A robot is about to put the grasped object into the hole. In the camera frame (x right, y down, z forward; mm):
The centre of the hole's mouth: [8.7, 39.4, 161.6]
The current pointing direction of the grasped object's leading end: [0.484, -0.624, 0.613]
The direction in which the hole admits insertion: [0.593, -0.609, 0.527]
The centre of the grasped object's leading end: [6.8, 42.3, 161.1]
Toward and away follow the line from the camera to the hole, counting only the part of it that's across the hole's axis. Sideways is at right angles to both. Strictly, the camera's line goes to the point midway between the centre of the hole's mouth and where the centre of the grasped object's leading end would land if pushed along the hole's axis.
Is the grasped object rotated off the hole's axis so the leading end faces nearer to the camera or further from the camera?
further

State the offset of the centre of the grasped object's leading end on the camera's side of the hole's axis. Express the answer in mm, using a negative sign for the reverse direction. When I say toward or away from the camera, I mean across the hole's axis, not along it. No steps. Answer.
-2

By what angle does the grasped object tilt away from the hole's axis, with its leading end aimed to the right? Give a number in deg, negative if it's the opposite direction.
-6
